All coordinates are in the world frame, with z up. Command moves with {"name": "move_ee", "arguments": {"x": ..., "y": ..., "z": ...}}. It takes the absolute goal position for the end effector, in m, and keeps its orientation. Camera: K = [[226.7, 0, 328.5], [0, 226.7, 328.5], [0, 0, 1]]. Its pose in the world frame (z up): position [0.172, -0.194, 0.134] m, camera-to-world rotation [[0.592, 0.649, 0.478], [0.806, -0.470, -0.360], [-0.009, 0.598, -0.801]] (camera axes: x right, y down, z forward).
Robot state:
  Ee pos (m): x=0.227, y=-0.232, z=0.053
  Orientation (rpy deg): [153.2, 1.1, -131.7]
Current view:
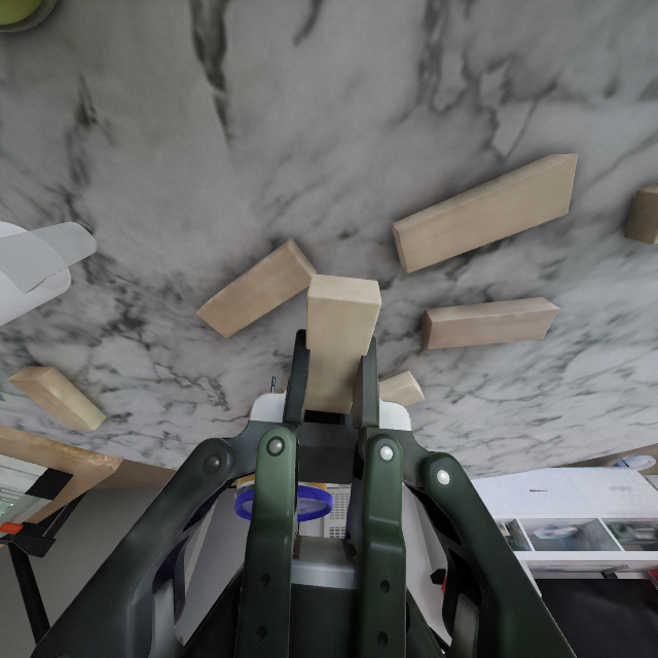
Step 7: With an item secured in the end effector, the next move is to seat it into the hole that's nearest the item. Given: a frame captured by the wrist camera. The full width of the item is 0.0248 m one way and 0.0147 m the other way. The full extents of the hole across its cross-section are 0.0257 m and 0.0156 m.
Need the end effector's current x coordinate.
0.227

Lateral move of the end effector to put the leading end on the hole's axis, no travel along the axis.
{"name": "move_ee", "arguments": {"x": 0.226, "y": -0.234, "z": 0.056}}
